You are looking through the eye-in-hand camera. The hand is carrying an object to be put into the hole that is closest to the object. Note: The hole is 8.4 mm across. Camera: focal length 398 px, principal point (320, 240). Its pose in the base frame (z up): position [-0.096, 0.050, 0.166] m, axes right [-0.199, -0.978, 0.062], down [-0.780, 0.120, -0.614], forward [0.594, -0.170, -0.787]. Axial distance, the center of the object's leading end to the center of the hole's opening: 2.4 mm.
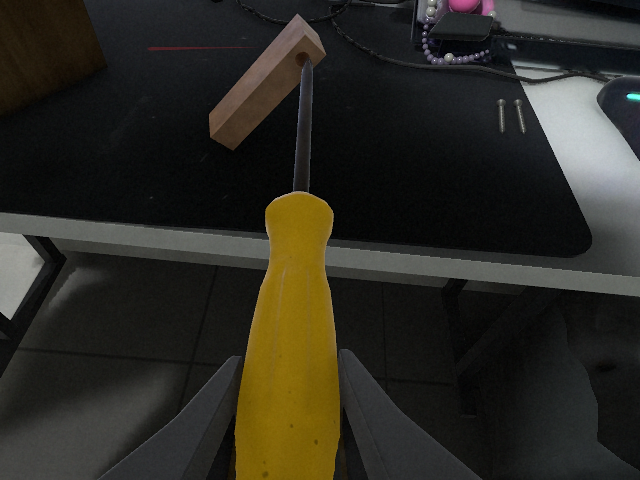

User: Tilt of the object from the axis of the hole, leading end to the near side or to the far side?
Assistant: far side
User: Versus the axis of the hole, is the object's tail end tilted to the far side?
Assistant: no
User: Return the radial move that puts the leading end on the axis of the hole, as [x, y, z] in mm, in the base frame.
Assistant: [0.0, 2.6, -1.9]
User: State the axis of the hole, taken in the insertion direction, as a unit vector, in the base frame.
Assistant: [1.00, 0.00, 0.00]
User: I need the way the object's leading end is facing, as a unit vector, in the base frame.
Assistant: [0.98, -0.21, 0.00]
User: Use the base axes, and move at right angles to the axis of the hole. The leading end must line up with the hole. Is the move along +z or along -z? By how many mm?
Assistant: 1.9 mm -z
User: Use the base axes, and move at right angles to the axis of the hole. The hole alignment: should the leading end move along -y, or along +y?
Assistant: +y
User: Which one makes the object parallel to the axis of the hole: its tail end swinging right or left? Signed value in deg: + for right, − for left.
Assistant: 11
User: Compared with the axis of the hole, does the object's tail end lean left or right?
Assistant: left
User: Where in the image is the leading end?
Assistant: (308, 57)
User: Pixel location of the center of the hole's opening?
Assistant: (302, 59)
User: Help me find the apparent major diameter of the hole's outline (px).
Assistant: 16
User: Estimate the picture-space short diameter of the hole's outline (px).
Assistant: 14
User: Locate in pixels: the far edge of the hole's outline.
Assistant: (304, 66)
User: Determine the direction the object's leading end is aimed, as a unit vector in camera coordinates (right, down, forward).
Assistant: [0.01, -0.79, 0.61]
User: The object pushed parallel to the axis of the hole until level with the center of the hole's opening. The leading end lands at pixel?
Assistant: (307, 55)
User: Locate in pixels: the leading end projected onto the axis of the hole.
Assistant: (303, 61)
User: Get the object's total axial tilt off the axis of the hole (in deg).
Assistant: 12
